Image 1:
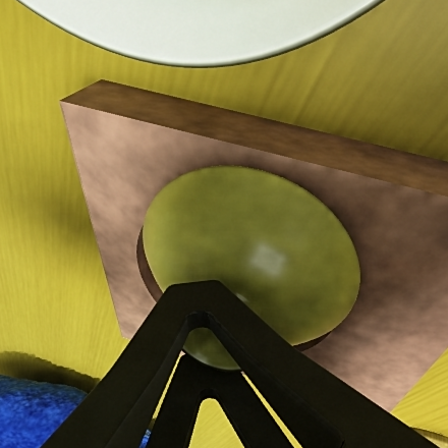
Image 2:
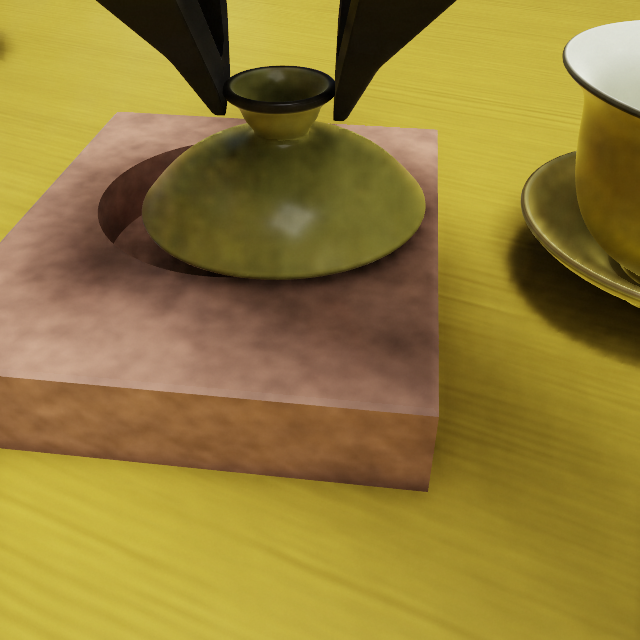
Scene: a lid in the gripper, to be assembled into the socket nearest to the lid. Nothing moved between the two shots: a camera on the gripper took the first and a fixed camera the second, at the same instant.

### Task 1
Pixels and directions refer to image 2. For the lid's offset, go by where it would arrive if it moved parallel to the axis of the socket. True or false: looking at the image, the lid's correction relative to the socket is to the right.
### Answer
False
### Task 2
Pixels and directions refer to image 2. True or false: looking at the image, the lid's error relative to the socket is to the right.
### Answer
True
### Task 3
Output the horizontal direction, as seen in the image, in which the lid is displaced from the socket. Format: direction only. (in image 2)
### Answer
right
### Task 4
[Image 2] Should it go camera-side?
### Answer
No.
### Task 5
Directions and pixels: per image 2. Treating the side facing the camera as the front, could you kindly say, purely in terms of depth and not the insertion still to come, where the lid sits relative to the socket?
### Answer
In front of it
